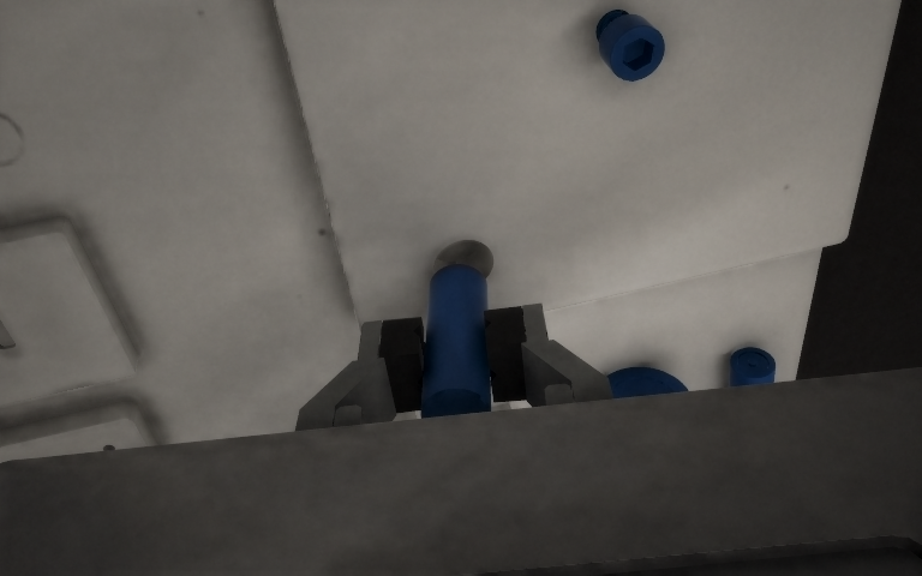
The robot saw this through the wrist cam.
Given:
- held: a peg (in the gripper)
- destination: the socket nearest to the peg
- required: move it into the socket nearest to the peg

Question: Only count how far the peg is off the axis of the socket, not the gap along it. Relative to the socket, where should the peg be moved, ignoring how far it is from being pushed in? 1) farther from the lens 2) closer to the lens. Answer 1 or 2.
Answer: 2
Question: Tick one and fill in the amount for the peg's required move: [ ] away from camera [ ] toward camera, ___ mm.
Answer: Toward camera, 3.7 mm
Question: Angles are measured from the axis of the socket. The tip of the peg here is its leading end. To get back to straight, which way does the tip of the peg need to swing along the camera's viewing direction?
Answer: Toward the camera
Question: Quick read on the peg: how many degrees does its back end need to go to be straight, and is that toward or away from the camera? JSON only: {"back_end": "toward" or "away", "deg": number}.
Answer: {"back_end": "away", "deg": 6}
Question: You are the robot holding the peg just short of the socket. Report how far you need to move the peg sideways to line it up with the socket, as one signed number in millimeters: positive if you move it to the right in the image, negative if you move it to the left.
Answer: +3.4 mm
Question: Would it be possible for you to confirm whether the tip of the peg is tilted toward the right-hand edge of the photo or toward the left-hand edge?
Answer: It is tilted toward the right-hand edge.
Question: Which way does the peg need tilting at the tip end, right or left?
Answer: Left
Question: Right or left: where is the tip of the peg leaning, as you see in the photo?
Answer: right
